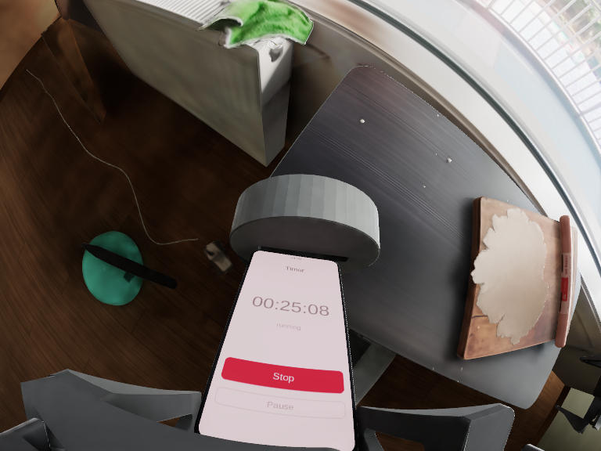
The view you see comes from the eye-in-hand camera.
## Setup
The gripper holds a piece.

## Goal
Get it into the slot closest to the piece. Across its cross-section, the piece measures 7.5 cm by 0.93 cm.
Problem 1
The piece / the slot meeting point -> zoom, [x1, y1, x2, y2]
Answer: [160, 160, 440, 440]
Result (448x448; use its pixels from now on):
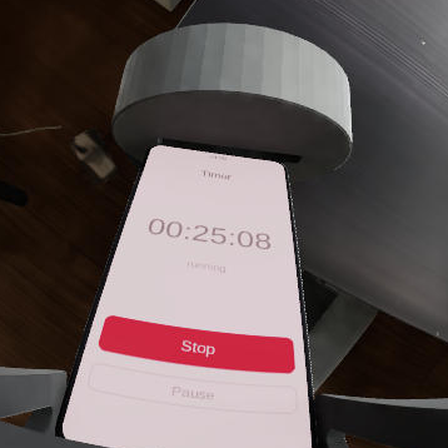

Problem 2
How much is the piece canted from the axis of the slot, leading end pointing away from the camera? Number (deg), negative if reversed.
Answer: 35

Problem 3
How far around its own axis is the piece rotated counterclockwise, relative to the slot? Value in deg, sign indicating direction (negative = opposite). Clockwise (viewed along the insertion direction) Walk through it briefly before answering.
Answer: Across its leading end, its midline runs from x=156, y=149 to x=278, y=166
Matched to the slot, that would run from x=156, y=148 to x=278, y=167
So it's rolled about 1° counterclockwise
Final answer: 1

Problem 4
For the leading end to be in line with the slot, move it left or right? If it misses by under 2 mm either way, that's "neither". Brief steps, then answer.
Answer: Leading end at x=217, y=158, slot at x=230, y=151
Gap along the axis ≈ 3.8 mm
Pushed straight in, it lands at x=218, y=151
Its miss has a component of 12.2 px left
Scale that way ≈ 1.85 px/mm
Offset = 12.2 / 1.85 = 6.6 mm
Final answer: right

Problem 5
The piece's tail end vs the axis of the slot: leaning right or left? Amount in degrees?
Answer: 1° right
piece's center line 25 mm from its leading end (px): x=214, y=186
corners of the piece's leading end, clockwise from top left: x=156, y=142, x=280, y=159, x=276, y=172, x=155, y=155
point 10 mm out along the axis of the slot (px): x=228, y=169
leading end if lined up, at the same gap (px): x=229, y=158
